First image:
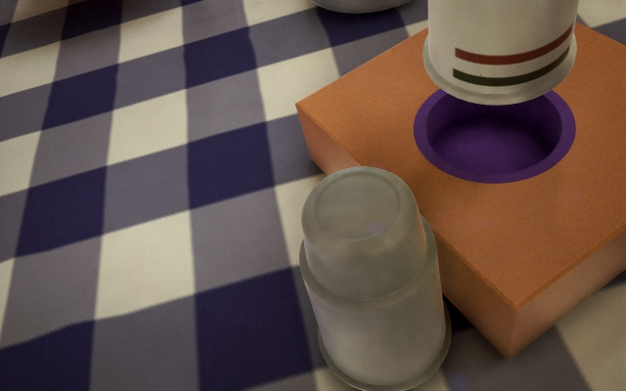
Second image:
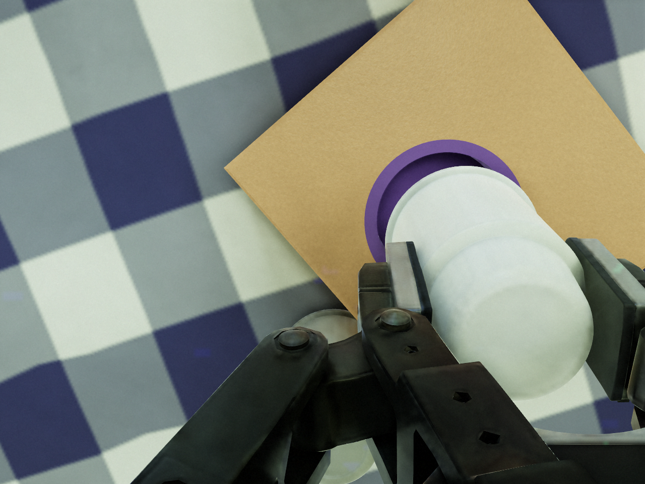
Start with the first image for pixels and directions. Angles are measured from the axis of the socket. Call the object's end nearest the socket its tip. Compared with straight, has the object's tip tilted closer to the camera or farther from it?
Farther from the camera.
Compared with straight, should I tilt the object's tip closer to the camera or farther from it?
Closer to the camera.
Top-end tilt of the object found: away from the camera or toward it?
The top end is tilted 5° toward the camera.
